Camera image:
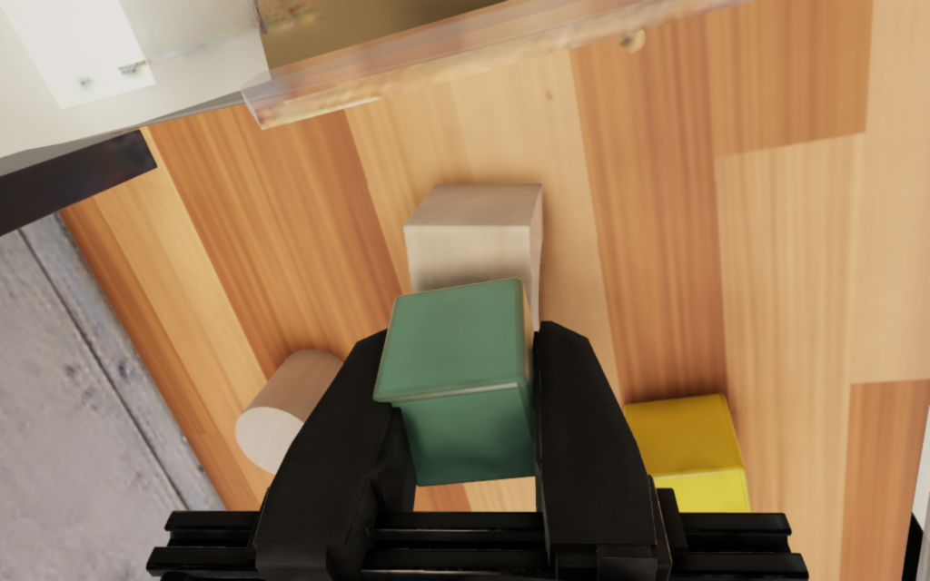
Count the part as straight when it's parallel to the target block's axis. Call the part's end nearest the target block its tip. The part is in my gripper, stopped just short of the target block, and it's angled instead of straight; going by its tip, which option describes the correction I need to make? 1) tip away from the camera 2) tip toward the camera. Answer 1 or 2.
1

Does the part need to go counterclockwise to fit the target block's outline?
No

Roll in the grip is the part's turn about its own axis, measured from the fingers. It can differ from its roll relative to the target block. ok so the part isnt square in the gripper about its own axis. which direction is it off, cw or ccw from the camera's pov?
ccw

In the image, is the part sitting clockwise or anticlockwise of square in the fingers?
anticlockwise

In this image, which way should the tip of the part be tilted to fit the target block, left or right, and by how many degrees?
Right, 11 degrees

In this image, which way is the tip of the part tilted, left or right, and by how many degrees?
Left, 11 degrees

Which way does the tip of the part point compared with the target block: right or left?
Left

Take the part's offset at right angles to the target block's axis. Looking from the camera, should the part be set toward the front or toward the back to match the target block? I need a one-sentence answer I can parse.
It should be set toward the back.

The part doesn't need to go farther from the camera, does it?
Yes, it does.

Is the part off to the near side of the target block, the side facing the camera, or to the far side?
near
